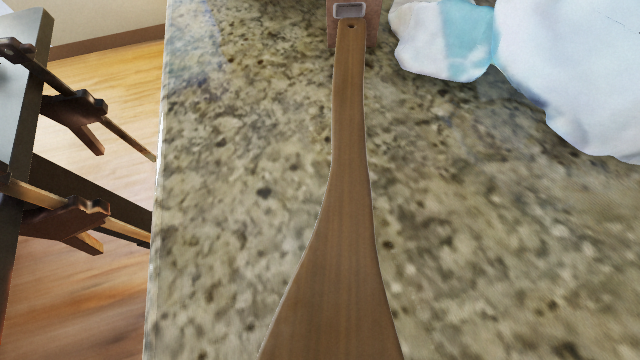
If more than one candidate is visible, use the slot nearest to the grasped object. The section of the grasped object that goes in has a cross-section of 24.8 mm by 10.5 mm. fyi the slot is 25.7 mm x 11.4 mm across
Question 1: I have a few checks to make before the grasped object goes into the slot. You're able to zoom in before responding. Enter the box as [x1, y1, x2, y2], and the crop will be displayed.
[300, 0, 420, 120]
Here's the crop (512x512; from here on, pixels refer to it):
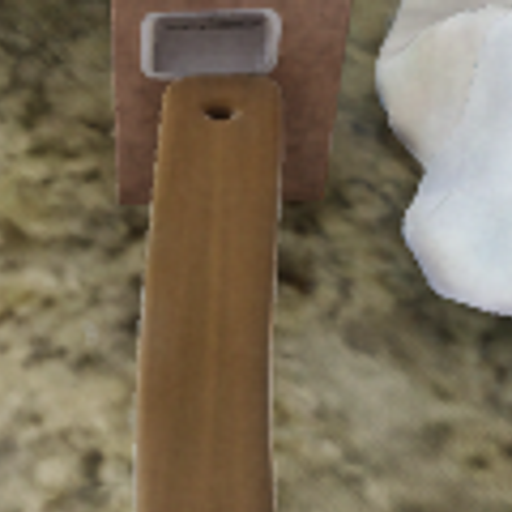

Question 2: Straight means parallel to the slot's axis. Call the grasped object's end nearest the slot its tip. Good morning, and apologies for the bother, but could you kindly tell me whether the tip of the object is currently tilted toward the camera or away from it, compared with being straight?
Away

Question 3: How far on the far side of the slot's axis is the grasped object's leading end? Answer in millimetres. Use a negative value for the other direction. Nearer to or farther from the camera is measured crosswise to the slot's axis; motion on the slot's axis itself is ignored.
7.1

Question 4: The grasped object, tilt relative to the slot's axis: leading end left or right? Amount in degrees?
0.6° right

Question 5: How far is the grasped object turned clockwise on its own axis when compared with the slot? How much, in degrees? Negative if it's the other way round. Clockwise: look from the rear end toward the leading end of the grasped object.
0.7
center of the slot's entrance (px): [209, 45]
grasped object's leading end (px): [221, 95]
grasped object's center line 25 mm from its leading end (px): [220, 152]
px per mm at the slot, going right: 4.7
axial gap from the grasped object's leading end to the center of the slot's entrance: 6.0 mm
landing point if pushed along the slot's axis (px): [222, 79]
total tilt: 6.5°
